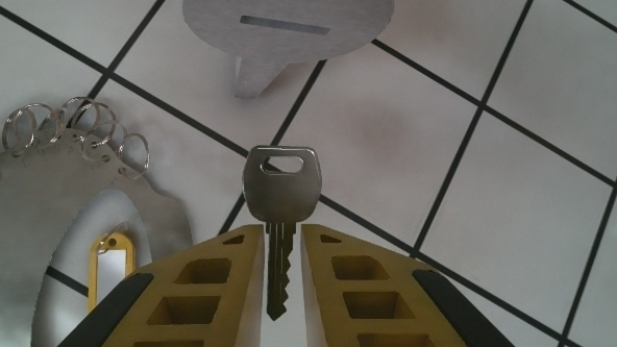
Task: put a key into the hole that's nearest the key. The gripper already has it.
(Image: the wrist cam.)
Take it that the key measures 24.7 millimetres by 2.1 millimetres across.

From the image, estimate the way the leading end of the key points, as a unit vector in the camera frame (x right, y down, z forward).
[0.03, -1.00, 0.06]
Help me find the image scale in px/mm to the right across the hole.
3.4
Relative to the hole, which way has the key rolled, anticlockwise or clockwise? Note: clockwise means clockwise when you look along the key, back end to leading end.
Anticlockwise
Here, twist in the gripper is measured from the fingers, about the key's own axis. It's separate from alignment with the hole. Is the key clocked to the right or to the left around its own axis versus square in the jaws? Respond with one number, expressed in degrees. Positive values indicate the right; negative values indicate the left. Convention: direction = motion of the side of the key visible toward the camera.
6
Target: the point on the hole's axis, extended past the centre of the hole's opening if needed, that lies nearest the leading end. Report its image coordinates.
(284, 142)
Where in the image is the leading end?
(283, 145)
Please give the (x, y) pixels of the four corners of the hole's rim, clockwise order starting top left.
(241, 14), (331, 28), (325, 35), (239, 23)
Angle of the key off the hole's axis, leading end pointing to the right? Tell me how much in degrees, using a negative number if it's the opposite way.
1
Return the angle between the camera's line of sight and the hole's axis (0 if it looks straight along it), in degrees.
62 degrees
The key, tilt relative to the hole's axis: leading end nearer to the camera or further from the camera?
Nearer
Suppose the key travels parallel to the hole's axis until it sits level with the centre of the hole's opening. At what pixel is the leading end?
(285, 39)
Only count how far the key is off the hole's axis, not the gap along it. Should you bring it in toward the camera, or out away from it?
In toward the camera
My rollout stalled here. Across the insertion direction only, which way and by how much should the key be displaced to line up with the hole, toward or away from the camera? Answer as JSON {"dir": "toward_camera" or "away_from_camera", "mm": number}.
{"dir": "toward_camera", "mm": 8.9}
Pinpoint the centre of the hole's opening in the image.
(286, 25)
